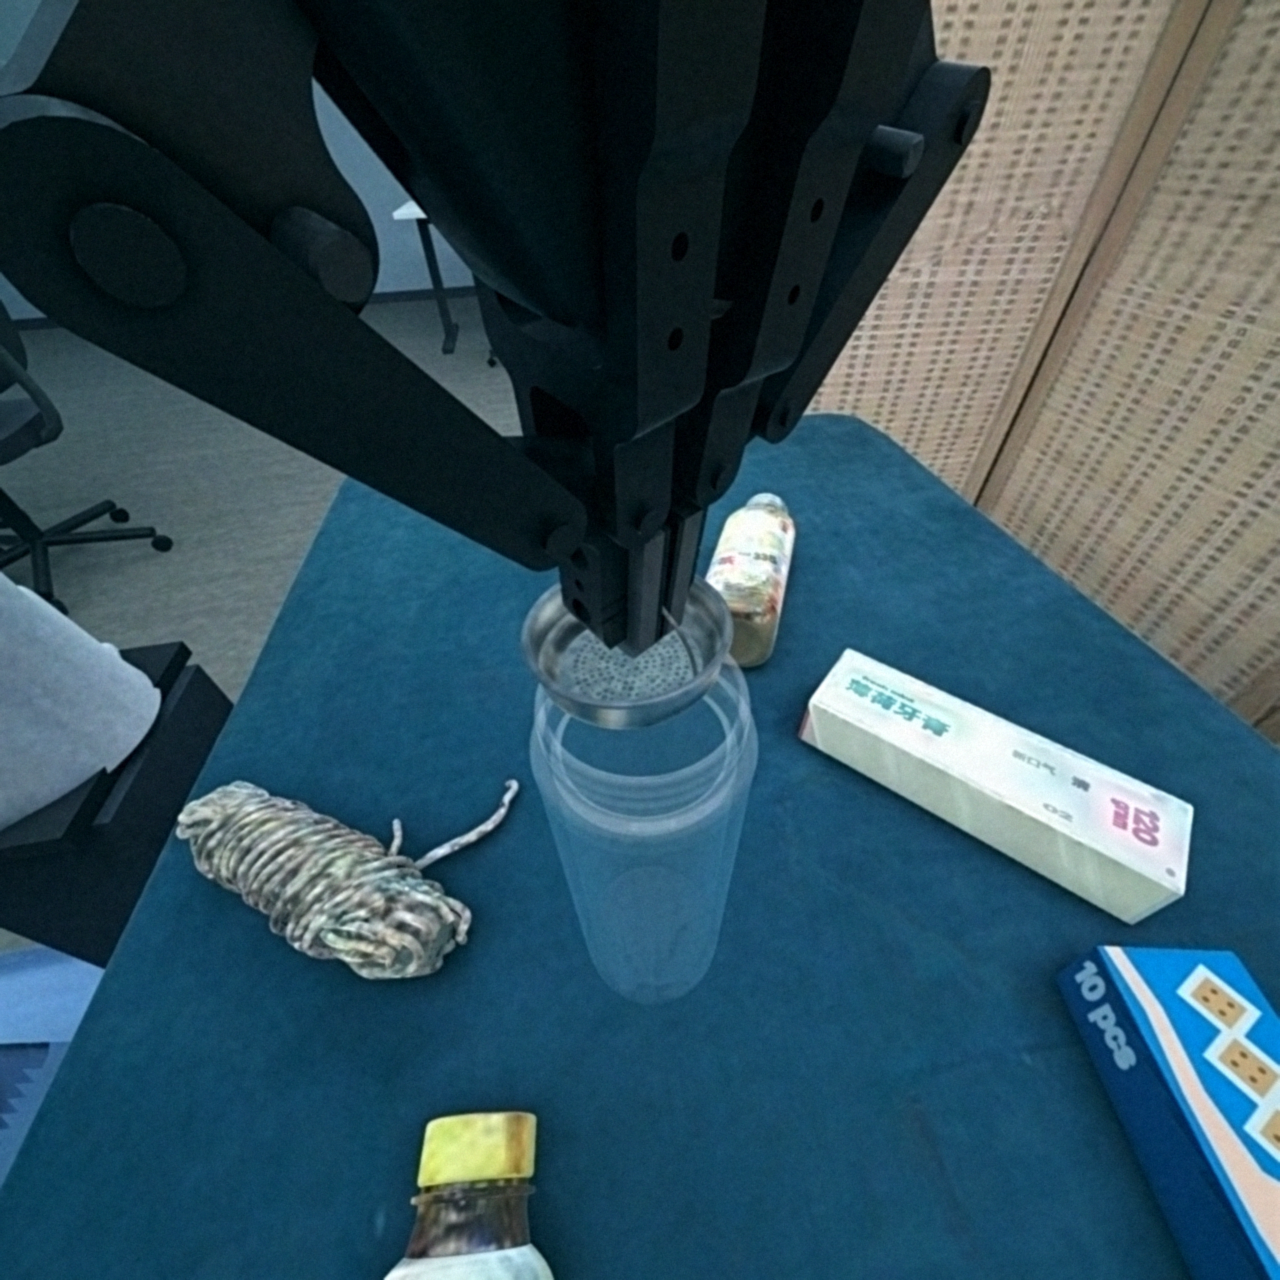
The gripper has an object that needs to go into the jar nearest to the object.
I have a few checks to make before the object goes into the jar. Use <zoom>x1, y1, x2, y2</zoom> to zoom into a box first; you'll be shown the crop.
<zoom>350, 600, 780, 1030</zoom>
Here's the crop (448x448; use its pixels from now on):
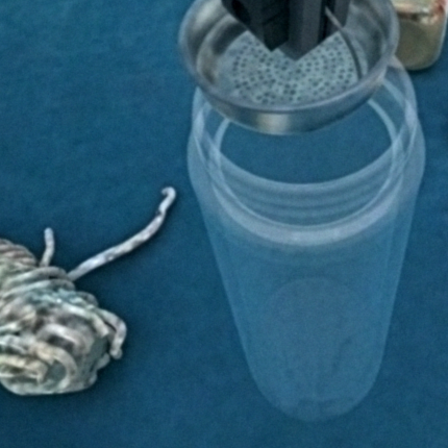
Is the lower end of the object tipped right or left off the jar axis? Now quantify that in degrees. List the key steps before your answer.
Lower end at (292, 67)
10 mm back along its center line: (289, 39)
If it were straight, that would be at (290, 39)
The difference has a component of 1.5 px left
At about 4.16 px/mm, that's 1.5 / 4.16 = 0.4 mm
Its upper end leans asin(0.4 / 10) = 2° that way, so its lower end points right
Answer: Right, 2 degrees
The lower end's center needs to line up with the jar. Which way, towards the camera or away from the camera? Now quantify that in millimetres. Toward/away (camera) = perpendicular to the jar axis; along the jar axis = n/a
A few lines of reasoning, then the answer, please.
Lower end at (292, 67), jar at (303, 93)
Gap along the axis ≈ 8.2 mm
Pushed straight in, it lands at (293, 88)
Its miss has a component of 5.1 px away from the camera
Scale that way ≈ 2.89 px/mm
Offset = 5.1 / 2.89 = 1.8 mm
Answer: Towards, 1.8 mm
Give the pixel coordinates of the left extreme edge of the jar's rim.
(201, 98)
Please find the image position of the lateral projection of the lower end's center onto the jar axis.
(302, 72)
